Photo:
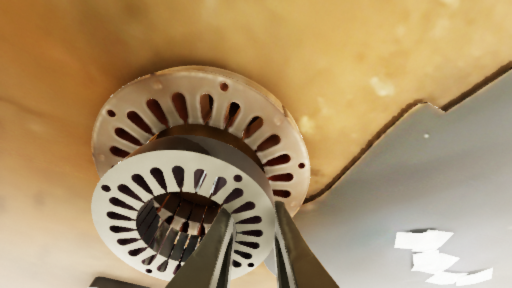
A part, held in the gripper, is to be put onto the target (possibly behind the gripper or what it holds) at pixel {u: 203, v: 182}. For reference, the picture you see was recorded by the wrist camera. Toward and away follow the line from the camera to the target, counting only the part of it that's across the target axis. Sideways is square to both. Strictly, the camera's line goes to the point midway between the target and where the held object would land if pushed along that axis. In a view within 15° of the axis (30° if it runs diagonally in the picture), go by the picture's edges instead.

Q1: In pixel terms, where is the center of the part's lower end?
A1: (197, 205)

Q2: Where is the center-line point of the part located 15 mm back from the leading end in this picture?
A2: (188, 227)

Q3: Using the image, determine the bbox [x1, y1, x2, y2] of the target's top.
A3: [90, 70, 310, 245]

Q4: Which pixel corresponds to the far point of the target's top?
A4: (180, 241)

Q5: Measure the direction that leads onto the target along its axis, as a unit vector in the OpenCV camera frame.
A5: [0.03, -0.49, 0.87]

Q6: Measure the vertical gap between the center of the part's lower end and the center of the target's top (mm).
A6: 12.7 mm

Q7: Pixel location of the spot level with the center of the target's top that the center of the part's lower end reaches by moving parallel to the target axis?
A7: (203, 190)

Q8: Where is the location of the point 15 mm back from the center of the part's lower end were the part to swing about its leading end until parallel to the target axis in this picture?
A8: (188, 228)

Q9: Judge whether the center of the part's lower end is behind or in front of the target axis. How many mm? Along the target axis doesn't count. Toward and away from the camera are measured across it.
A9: Behind, 6.1 mm

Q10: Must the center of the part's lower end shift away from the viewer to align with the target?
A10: No

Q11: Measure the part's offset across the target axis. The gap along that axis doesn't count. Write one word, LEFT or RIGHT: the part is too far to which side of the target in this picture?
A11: RIGHT

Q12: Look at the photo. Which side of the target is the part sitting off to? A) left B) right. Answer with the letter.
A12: B

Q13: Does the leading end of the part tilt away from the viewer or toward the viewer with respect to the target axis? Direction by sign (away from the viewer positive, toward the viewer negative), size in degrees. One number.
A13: 5

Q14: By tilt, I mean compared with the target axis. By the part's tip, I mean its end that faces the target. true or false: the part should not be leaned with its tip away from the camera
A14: true

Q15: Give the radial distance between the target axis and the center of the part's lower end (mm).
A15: 6.4 mm

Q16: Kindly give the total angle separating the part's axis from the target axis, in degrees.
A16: 5°
